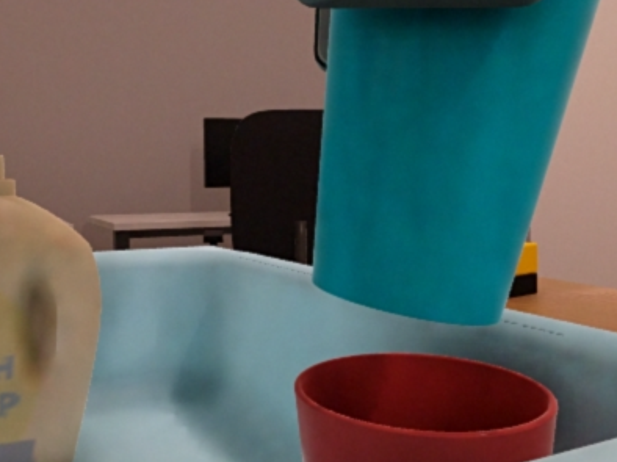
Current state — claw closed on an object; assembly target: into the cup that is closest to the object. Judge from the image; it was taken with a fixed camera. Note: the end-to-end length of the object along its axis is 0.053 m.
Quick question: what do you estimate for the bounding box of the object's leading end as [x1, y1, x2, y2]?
[311, 275, 500, 326]
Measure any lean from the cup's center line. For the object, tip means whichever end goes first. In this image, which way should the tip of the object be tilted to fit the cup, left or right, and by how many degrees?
Right, 10 degrees
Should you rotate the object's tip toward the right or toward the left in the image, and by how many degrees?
Toward the right, 10°
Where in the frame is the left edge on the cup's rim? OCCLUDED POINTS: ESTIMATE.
(302, 377)
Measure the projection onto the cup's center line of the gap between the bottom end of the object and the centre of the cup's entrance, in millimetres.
14.6 mm
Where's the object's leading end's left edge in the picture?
(311, 279)
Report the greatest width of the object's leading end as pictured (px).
194 px
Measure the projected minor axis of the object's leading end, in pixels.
31 px
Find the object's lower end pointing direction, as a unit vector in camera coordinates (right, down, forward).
[-0.16, 0.98, 0.05]
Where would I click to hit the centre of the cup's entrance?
(418, 385)
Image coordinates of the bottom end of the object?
(402, 298)
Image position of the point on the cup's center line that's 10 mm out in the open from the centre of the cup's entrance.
(418, 326)
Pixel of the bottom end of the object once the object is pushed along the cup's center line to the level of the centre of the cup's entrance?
(403, 384)
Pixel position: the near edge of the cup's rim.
(420, 430)
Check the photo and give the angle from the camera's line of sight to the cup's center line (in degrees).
73°
